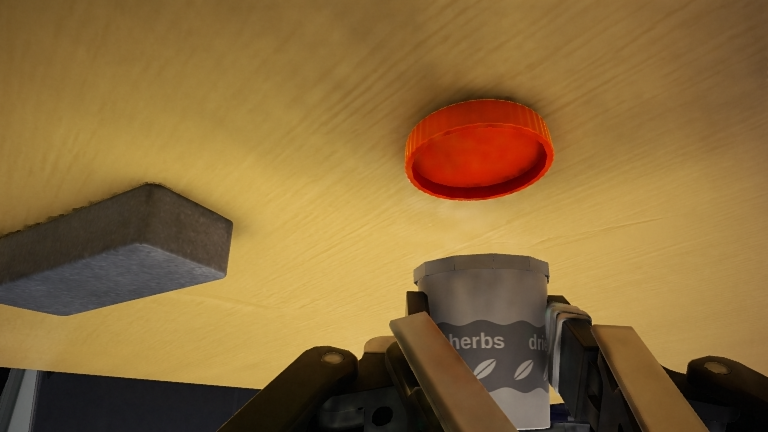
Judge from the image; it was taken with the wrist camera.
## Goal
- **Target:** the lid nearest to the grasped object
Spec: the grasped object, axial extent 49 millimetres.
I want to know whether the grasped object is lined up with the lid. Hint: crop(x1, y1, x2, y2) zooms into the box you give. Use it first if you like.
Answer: crop(280, 62, 650, 432)
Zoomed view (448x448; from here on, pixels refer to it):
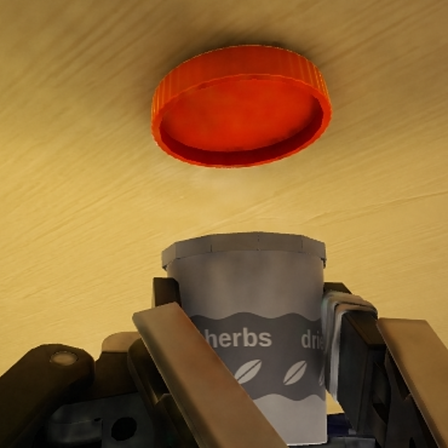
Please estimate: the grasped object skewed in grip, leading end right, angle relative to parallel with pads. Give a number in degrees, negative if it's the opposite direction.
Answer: -1
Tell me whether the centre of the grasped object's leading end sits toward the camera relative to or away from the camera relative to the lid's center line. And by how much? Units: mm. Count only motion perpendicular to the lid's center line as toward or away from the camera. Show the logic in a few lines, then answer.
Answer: Leading end at [242, 251], lid at [239, 127]
Gap along the axis ≈ 34.5 mm
Pushed straight in, it lands at [232, 145]
Its miss has a component of 17.8 px away from the camera
Scale that way ≈ 1.69 px/mm
Offset = 17.8 / 1.69 = 10.5 mm
So: Away, 10.5 mm
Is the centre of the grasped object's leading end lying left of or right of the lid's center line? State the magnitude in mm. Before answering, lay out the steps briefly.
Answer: Leading end at [242, 251], lid at [239, 127]
Gap along the axis ≈ 34.5 mm
Pushed straight in, it lands at [232, 145]
Its miss has a component of 8.8 px left
Scale that way ≈ 3.4 px/mm
Offset = 8.8 / 3.4 = 2.6 mm
So: Left, 2.6 mm
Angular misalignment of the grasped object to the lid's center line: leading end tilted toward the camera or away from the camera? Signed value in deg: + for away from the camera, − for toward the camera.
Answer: -7
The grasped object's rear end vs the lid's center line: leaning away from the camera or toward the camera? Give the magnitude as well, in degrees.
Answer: Away, 7°
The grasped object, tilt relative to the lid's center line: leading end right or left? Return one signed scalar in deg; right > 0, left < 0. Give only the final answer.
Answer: 2
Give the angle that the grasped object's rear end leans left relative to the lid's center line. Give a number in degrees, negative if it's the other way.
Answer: 2
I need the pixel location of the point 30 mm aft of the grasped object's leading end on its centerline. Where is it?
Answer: [248, 362]
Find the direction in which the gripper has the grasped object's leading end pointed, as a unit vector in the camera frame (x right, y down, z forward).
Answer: [0.01, -0.95, 0.33]
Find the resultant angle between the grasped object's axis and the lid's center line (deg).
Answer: 7°
